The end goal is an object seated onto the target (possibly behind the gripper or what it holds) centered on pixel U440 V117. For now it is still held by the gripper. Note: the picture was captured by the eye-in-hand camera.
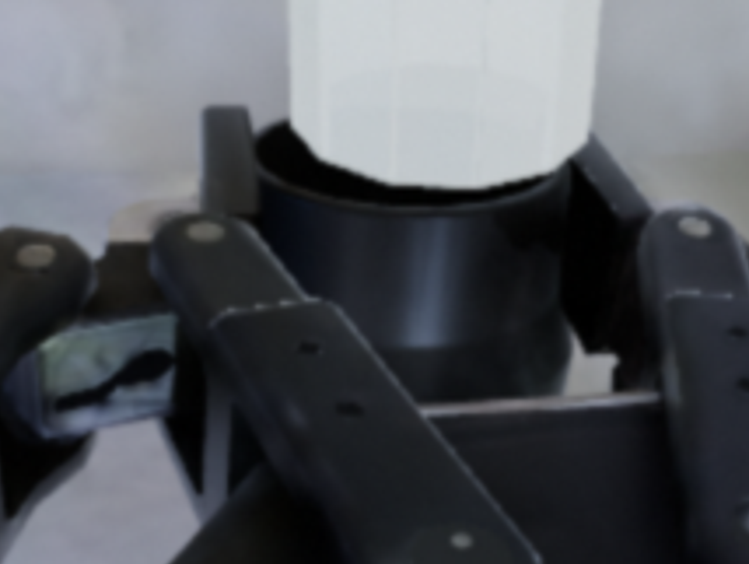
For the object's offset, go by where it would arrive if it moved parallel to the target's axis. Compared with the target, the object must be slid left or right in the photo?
Right
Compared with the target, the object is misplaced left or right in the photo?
Left
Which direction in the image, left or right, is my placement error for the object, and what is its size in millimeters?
Left, 5 mm
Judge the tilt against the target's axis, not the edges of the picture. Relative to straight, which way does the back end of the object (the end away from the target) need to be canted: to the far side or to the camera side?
Far side
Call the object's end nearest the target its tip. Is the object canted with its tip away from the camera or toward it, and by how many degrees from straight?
Tip away from the camera, 8°
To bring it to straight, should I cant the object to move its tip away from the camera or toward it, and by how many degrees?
Tip toward the camera, 8°
